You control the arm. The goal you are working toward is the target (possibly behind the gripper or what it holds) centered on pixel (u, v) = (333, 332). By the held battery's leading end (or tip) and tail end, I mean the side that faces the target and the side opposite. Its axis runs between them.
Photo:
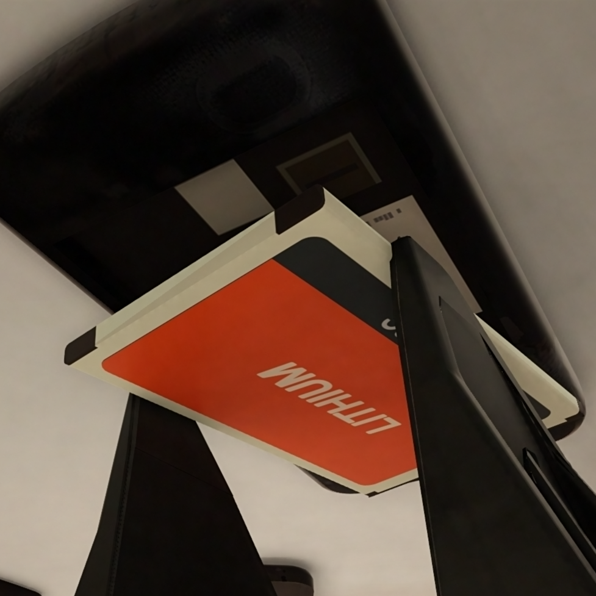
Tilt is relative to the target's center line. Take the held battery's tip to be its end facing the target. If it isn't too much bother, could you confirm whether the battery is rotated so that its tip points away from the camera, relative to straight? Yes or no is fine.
No
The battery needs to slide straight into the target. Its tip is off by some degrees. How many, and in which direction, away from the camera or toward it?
4 degrees, toward the camera.
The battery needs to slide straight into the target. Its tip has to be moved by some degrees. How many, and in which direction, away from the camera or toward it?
4 degrees, away from the camera.
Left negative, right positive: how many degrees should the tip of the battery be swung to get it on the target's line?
3°
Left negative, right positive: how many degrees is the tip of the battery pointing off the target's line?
-3°
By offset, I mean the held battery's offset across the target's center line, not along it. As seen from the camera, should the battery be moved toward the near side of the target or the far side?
near
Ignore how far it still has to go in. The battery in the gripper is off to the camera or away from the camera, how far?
Away from the camera, 4.8 mm.
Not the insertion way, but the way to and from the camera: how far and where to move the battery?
4.8 mm closer to the camera
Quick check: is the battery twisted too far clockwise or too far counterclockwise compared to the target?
counterclockwise
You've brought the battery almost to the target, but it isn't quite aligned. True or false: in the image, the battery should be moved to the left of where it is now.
True
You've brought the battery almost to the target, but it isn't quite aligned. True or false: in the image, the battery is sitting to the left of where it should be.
False
